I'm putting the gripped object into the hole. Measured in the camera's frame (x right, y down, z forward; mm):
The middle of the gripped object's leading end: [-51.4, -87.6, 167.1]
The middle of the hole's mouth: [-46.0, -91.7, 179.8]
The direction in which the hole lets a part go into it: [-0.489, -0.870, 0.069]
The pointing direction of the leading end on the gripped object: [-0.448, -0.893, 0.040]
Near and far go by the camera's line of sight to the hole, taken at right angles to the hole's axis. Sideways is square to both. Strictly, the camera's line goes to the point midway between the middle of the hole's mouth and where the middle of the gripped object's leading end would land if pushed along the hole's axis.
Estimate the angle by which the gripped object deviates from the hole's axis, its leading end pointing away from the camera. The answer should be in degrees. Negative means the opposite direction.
-1.6
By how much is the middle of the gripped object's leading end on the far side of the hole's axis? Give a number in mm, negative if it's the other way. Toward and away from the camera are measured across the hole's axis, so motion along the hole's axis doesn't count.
-13
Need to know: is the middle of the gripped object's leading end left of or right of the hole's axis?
Left
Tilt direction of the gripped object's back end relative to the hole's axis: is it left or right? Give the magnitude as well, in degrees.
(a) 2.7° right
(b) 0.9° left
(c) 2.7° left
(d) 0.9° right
c
